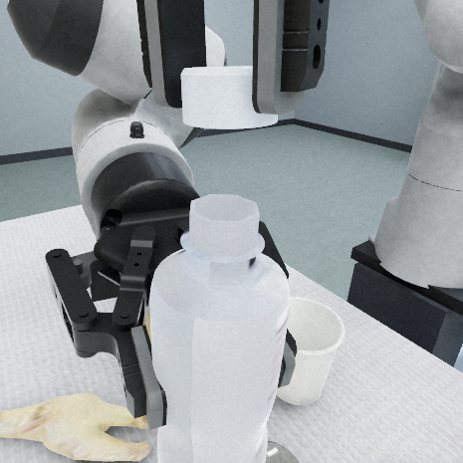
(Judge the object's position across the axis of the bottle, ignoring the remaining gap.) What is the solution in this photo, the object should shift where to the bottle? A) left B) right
A
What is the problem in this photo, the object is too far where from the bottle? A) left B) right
B
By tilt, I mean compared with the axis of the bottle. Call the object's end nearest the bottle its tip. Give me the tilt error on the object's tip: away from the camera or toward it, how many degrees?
Toward the camera, 2°
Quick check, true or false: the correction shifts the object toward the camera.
True
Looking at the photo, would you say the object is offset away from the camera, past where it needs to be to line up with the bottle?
Yes
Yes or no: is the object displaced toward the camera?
No
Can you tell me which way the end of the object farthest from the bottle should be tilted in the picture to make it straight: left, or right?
Right
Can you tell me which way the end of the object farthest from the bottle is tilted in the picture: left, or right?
Left
